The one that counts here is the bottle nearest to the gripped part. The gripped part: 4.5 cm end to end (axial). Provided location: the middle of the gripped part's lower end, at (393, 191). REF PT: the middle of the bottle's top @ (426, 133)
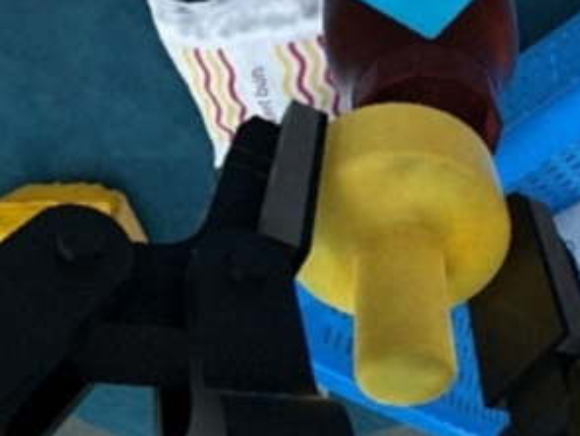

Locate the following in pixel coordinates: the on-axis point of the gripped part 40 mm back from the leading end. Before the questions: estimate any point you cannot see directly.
(404, 357)
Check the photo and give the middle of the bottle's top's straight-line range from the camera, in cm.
14.2 cm
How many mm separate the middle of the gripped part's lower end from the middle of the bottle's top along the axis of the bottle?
21.8 mm
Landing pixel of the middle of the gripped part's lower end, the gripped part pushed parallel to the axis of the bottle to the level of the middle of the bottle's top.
(394, 121)
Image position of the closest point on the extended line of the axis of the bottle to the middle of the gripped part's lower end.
(430, 203)
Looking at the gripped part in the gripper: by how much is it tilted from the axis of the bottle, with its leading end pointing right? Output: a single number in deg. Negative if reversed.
-3
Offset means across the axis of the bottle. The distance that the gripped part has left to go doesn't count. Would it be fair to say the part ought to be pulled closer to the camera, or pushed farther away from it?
pushed
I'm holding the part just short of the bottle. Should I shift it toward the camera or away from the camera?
I should shift it away from the camera.
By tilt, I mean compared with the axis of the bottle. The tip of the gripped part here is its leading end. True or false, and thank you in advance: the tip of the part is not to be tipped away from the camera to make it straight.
True
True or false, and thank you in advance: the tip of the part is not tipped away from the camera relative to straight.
False
